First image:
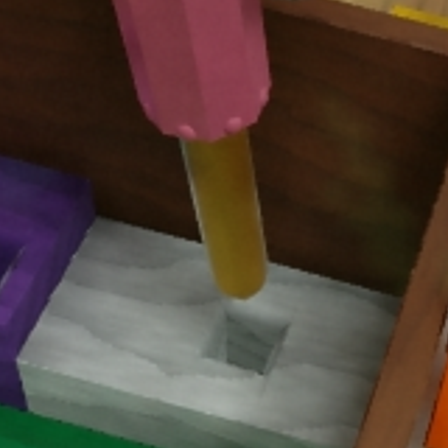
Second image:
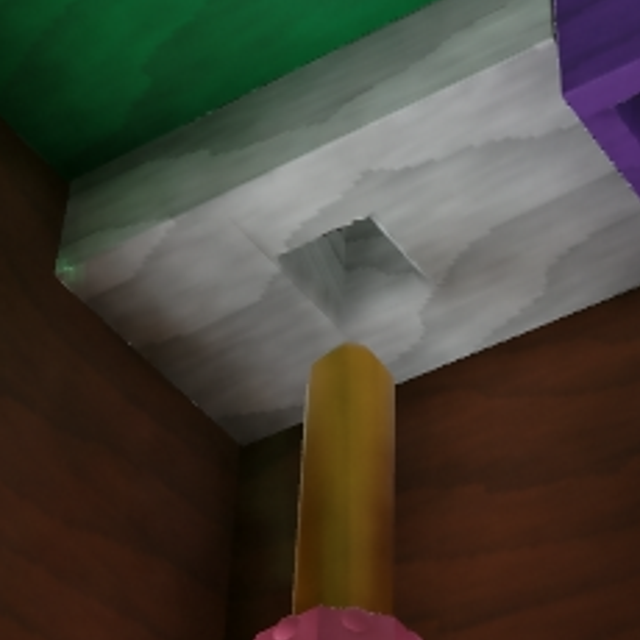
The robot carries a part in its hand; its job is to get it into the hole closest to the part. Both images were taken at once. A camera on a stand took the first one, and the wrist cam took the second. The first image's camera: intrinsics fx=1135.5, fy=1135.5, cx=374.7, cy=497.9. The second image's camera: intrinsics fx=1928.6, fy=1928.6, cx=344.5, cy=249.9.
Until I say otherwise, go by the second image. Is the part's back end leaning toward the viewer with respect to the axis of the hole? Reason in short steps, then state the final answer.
If it were straight, the part would be seen about 49° from end-on
It's seen about 40° from end-on
Its back end leans 49 - 40 = 9° toward the viewer, so its leading end points away from the viewer
So: yes
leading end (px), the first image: (243, 289)
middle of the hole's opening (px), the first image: (244, 337)
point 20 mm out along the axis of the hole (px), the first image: (246, 216)
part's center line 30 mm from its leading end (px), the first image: (204, 89)
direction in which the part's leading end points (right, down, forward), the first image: [0.01, 0.44, 0.90]
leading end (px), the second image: (351, 357)
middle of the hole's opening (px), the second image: (355, 272)
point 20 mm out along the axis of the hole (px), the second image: (348, 482)
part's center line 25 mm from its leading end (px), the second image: (342, 615)
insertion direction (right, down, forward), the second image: [0.03, -0.72, 0.70]
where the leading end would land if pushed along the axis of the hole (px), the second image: (354, 269)
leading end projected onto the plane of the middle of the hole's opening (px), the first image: (242, 339)
